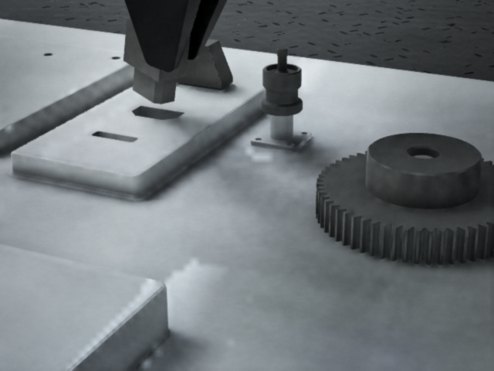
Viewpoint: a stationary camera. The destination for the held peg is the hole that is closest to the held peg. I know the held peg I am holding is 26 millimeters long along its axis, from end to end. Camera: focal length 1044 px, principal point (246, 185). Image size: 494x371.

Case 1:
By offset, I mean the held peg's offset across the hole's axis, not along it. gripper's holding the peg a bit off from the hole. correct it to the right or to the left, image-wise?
to the right
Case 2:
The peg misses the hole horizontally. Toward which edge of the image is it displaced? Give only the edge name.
left
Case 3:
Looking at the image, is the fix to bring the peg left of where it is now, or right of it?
The fix is to bring it right.
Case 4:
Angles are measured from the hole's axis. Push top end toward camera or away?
away
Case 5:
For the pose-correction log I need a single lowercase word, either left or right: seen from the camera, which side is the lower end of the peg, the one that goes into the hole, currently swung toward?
left
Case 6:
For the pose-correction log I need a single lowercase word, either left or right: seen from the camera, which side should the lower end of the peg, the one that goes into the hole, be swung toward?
right
